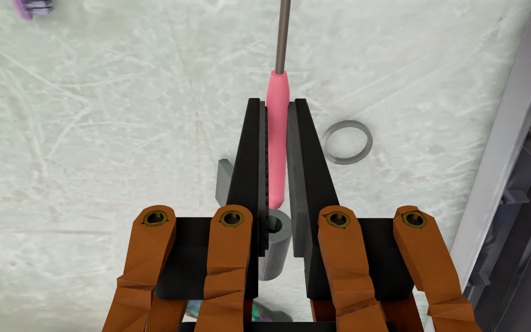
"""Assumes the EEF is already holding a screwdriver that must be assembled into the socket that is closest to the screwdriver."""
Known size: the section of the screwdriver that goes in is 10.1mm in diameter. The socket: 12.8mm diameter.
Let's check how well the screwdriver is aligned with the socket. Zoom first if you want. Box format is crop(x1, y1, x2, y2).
crop(220, 130, 350, 260)
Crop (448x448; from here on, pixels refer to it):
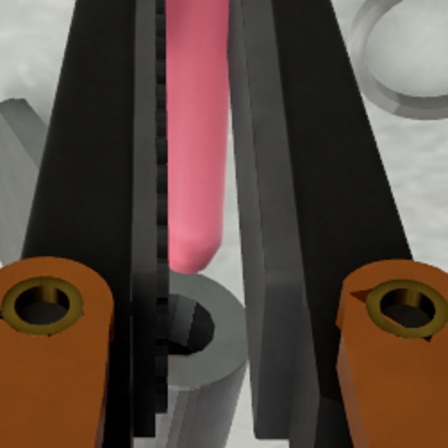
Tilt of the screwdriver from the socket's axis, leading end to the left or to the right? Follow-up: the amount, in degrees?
Right, 6°
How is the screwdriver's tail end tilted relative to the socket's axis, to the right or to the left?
Left
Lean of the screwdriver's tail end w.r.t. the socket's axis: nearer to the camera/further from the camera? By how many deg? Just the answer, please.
Nearer, 5°
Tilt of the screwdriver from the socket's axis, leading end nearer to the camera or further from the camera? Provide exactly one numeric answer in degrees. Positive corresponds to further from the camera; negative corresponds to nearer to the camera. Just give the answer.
5
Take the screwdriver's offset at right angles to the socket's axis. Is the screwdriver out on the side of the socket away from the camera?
No
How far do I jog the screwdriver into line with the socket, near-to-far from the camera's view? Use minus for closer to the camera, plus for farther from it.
+1.8 mm
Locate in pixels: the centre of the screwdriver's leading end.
(186, 256)
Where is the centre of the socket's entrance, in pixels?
(173, 323)
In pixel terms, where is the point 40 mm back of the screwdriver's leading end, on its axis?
(201, 36)
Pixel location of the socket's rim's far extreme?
(179, 294)
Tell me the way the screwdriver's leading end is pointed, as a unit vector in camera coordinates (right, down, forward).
[-0.03, 0.74, 0.67]
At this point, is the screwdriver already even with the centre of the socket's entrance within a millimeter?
No
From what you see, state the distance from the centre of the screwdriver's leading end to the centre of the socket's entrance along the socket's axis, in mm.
15.8 mm
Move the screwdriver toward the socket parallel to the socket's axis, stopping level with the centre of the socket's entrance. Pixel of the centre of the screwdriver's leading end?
(170, 332)
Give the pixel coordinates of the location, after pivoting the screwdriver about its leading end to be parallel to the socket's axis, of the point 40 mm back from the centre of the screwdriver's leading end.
(236, 25)
